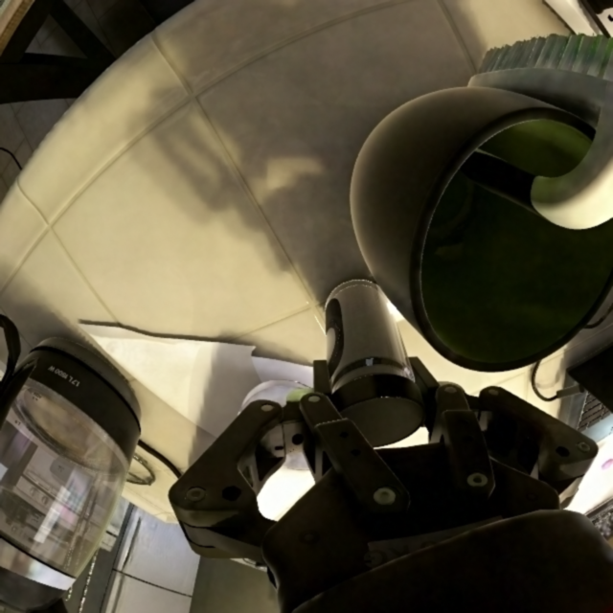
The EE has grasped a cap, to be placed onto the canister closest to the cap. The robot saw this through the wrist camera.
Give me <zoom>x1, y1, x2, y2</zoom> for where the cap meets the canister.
<zoom>280, 330, 430, 480</zoom>
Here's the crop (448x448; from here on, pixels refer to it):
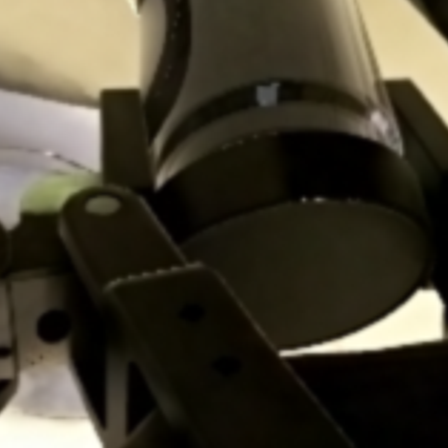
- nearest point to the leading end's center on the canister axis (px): [281, 222]
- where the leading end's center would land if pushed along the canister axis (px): [275, 190]
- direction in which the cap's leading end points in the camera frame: [0.00, -0.60, 0.80]
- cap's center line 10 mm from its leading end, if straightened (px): [288, 273]
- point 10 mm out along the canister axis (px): [283, 237]
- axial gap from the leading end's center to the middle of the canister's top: 6.9 mm
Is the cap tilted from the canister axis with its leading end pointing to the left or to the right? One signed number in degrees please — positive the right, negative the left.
-1
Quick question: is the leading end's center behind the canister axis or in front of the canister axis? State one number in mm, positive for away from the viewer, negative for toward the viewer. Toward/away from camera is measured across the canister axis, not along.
0.0
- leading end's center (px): [280, 222]
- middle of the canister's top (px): [276, 189]
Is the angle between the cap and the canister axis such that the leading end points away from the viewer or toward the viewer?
toward
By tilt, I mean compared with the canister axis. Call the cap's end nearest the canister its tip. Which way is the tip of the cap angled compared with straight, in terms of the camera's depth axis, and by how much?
Toward the camera, 5°
